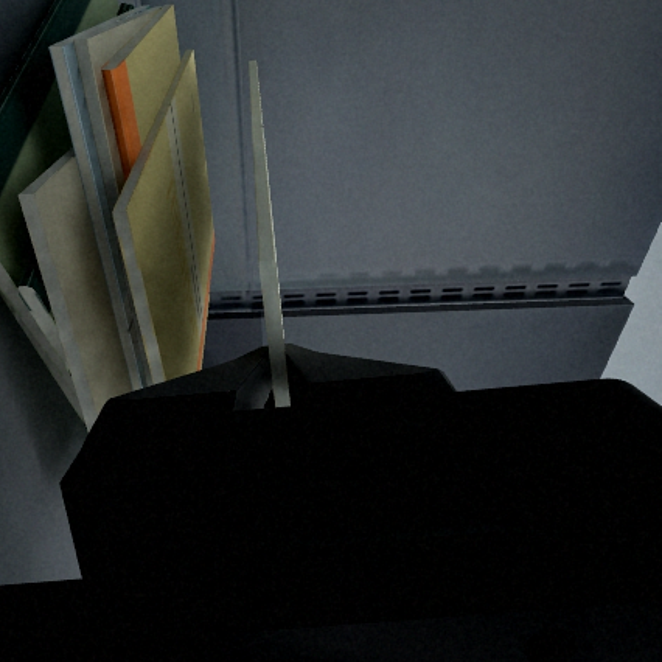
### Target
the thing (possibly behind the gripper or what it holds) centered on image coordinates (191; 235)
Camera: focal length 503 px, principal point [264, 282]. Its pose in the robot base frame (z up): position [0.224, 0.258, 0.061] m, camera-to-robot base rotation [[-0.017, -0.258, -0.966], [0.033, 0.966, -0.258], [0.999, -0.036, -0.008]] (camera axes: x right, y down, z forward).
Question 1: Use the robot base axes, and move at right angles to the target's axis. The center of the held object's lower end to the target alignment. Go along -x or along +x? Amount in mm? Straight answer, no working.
7.6 mm -x
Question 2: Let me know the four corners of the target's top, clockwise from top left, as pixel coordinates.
[194, 47], [215, 244], [188, 482], [127, 210]
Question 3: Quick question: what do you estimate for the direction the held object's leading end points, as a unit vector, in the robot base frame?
[-0.03, 0.05, -1.00]
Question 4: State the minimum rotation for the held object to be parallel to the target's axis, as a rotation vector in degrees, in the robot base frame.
[-3, -2, 0]
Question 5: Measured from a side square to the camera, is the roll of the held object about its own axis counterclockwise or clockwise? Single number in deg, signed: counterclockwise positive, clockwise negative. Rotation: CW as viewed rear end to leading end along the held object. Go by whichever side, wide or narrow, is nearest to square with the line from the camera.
35.2
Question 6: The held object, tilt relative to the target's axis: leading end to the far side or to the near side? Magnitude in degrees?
0.8° to the far side
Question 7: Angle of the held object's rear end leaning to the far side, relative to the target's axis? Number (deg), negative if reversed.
-0.8
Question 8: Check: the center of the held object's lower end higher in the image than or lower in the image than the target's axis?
lower
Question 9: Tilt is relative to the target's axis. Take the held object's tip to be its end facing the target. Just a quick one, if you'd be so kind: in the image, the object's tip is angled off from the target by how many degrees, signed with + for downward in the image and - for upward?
+3.3°
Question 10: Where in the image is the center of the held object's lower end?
[266, 260]
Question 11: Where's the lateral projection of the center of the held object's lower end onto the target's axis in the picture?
[265, 232]
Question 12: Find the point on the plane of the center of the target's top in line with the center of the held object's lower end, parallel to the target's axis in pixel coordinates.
[188, 263]
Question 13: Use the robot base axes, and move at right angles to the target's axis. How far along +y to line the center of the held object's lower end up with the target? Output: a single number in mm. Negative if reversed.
-14.0
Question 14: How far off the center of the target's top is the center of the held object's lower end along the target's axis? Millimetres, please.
28.6 mm
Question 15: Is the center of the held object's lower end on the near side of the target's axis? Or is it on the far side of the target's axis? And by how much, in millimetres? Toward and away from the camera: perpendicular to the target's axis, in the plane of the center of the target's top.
Can't tell exactly from this view: probably between 21.0 mm to the near side and 4.0 mm to the near side. I'd look again from closer, or from another side.
